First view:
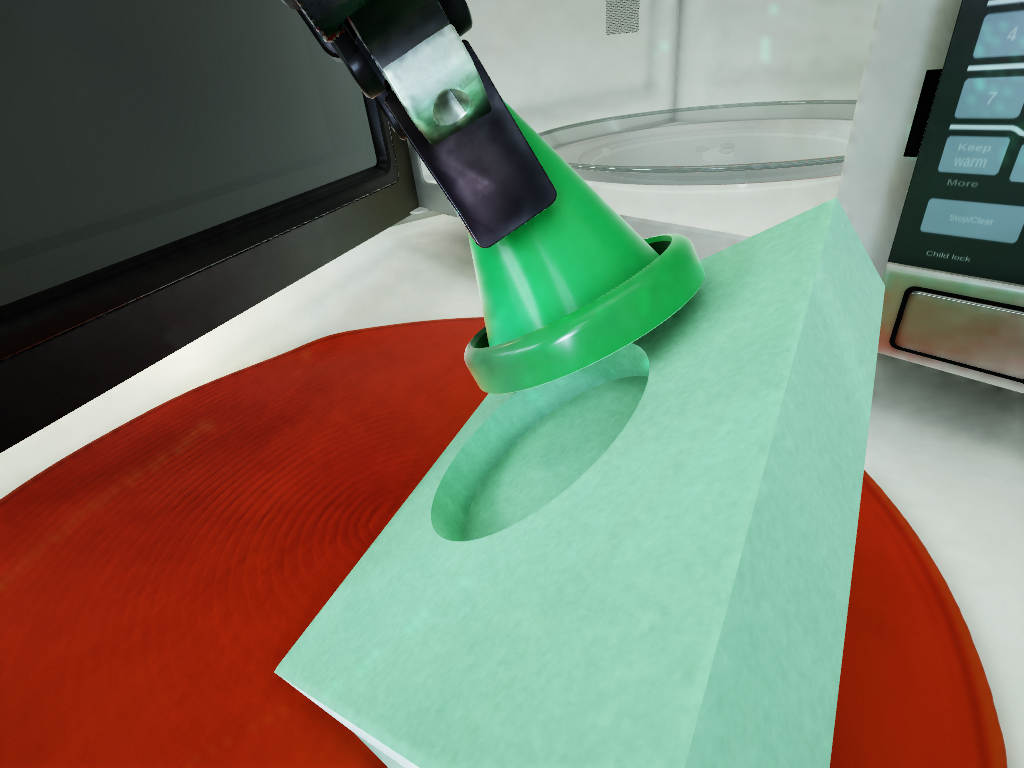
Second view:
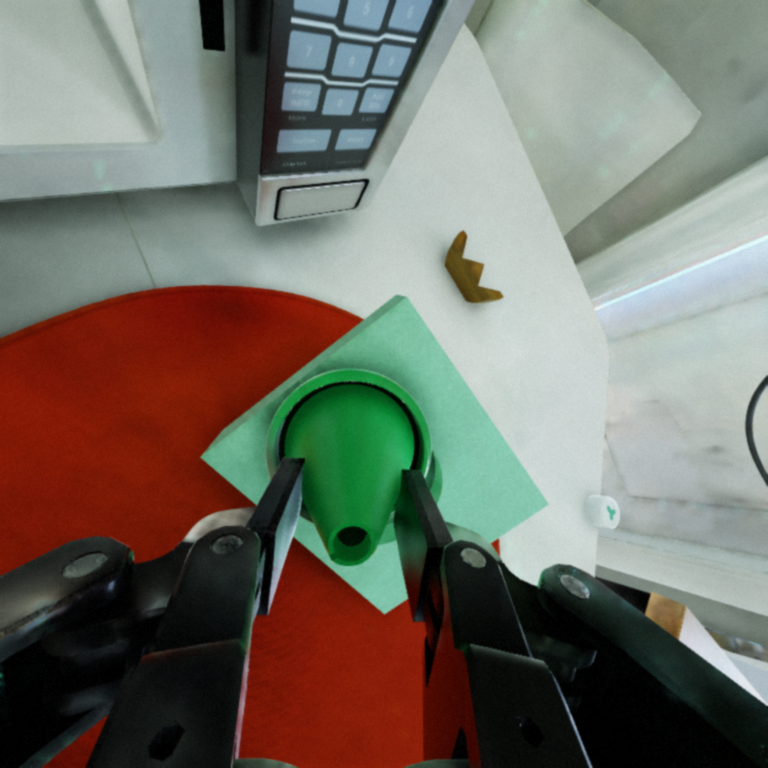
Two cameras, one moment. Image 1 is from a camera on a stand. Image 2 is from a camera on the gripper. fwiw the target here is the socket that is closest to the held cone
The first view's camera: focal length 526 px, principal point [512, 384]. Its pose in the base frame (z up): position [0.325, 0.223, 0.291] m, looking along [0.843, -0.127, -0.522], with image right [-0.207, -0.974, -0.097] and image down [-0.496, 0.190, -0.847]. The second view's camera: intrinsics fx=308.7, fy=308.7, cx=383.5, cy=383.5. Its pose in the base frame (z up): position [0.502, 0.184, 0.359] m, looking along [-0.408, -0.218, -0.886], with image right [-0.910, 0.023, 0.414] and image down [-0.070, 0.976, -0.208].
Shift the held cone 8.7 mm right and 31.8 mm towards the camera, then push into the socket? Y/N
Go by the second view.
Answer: No. That move goes the wrong way. Tilt the held cone's rear end 10° away from the camera, pivoting on its leading end. Shift the held cone 8.7 mm right and 31.8 mm away from the camera. Then push it straight in.
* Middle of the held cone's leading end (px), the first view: [585, 327]
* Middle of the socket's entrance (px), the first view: [532, 431]
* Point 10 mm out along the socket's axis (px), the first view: [509, 404]
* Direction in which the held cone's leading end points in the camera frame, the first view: [0.48, 0.84, 0.26]
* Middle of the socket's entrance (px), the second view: [373, 489]
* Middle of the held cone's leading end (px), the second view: [350, 445]
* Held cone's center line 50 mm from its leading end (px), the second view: [351, 502]
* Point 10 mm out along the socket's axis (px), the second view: [375, 502]
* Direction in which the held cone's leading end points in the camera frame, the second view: [-0.11, -0.13, 0.99]
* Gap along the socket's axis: 9.0 mm
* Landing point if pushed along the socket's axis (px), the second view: [350, 436]
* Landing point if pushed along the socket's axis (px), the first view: [603, 350]

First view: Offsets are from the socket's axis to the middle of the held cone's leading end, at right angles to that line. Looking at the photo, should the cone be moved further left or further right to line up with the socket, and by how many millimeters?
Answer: Further left, 29.8 mm
